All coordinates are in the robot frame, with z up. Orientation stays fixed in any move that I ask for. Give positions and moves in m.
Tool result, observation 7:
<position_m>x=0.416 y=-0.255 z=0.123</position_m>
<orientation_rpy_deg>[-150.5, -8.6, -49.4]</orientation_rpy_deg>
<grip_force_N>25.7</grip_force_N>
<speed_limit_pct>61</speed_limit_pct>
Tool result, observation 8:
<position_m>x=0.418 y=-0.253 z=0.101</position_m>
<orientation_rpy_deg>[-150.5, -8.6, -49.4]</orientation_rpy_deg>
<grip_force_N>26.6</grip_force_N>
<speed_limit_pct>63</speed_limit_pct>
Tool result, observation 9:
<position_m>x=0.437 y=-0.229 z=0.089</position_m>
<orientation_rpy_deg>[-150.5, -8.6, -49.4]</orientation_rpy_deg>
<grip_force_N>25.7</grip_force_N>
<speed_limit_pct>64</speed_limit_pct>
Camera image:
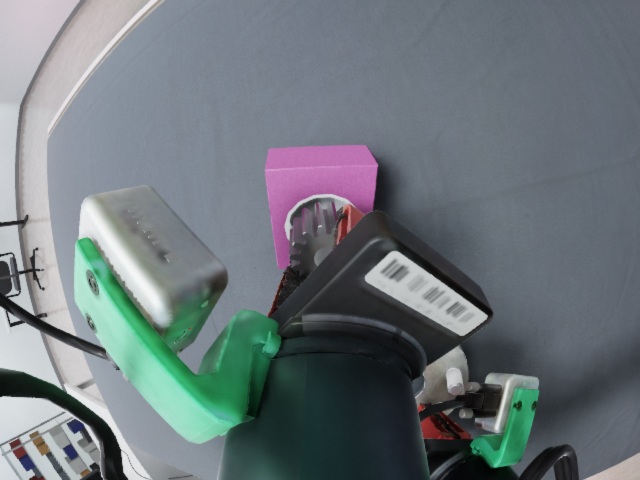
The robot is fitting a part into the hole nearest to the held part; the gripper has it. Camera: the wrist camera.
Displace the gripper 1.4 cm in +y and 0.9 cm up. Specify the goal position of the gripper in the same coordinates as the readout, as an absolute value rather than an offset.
x=0.437 y=-0.215 z=0.098

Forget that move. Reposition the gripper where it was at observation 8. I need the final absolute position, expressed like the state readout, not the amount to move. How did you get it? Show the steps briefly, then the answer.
Now at x=0.437 y=-0.229 z=0.089
Move by x=-0.019 y=-0.024 z=0.012
x: 0.437 - 0.019 = 0.418
y: -0.229 - 0.024 = -0.253
z: 0.089 + 0.012 = 0.101
=> x=0.418 y=-0.253 z=0.101
